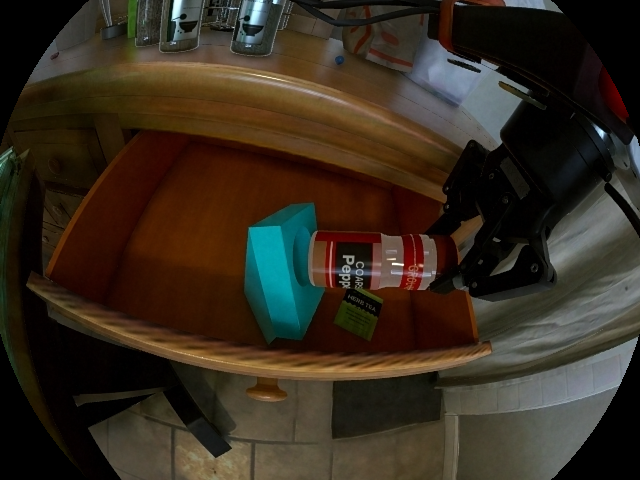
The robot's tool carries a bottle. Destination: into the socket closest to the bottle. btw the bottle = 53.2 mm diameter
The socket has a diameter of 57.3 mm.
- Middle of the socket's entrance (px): [304, 256]
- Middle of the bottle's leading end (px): [313, 258]
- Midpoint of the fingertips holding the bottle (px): [432, 264]
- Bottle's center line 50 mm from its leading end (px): [366, 260]
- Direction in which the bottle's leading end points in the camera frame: [-0.98, -0.03, 0.18]
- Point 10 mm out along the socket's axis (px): [314, 256]
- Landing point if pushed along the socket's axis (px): [305, 258]
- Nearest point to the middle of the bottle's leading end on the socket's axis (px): [312, 256]
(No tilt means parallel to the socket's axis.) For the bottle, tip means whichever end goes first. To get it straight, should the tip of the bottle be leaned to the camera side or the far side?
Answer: Lean it 6° to the far side.
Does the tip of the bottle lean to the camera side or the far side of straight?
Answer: It leans to the camera side, by 6°.
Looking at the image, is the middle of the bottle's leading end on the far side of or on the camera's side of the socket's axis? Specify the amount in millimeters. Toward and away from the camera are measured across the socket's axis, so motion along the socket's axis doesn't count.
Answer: Can't tell exactly from this view: somewhere between 1.0 mm to the camera's side and 11.0 mm to the far side. A closer look or another angle would help.
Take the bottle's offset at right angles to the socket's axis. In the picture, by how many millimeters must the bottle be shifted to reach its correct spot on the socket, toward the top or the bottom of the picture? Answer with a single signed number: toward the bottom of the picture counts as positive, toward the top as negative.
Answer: -1.7 mm
